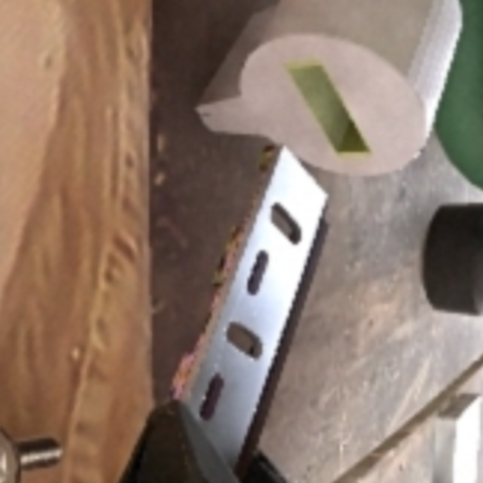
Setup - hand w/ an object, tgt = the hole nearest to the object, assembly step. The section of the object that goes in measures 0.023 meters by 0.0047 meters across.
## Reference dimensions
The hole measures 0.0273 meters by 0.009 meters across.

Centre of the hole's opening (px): [330, 111]
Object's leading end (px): [301, 176]
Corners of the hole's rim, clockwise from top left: [287, 69], [322, 65], [369, 151], [336, 152]
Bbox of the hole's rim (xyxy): [287, 65, 369, 152]
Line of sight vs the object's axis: 62 degrees
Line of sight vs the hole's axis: 51 degrees
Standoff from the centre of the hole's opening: 19.6 mm
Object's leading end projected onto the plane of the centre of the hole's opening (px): [331, 111]
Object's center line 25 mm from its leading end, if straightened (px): [256, 275]

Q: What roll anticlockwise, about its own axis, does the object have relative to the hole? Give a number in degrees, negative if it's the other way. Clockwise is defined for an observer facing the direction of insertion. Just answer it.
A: +1

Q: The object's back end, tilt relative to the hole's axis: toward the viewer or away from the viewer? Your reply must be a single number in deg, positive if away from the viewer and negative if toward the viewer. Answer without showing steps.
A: +5
